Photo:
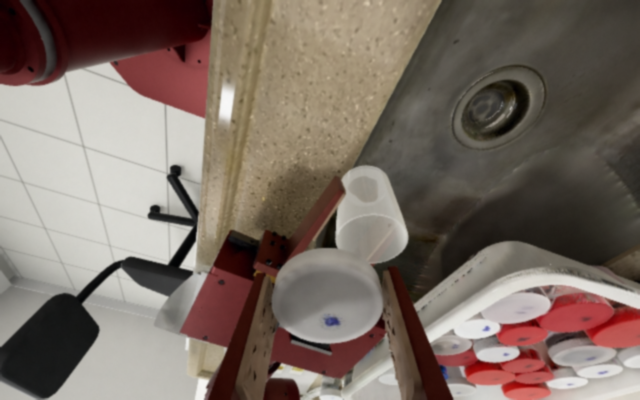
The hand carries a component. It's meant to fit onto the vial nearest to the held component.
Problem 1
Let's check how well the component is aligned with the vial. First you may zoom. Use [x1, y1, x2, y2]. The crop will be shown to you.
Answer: [180, 70, 430, 320]
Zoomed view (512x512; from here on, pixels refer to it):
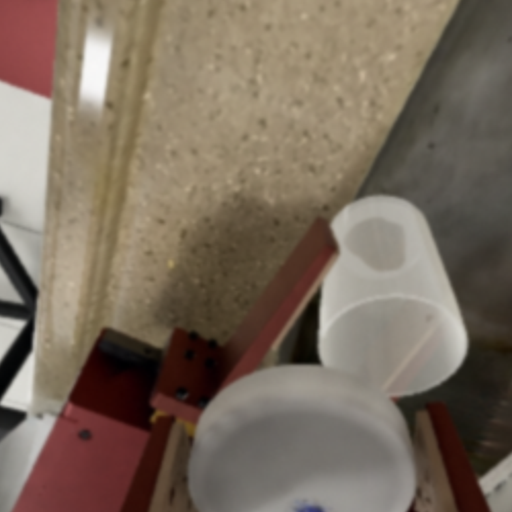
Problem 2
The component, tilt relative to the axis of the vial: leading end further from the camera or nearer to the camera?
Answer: Further
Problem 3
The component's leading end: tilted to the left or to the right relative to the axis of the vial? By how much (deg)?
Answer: Left, 4°
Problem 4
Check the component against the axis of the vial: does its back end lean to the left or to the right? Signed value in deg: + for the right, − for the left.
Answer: 4
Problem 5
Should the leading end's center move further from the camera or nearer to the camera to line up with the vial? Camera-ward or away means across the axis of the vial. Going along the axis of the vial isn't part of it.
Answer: Further
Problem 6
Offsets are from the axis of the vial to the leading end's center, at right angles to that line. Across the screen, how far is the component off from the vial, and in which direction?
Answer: 21.6 mm to the left
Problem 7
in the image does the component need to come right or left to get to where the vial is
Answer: right
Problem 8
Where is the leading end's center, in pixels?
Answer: [301, 450]
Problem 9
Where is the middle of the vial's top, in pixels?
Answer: [391, 350]
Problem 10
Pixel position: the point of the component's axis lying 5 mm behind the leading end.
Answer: [301, 470]
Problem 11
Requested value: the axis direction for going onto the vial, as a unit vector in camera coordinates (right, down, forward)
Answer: [0.07, -0.61, 0.79]
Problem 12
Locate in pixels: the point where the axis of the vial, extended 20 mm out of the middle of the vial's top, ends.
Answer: [399, 413]
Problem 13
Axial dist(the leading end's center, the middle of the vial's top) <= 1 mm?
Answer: No
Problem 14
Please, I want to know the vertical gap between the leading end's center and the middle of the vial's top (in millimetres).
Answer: 37.7 mm
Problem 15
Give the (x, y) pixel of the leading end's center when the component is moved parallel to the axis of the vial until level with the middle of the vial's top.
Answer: [309, 320]
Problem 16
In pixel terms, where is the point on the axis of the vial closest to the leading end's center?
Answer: [407, 483]
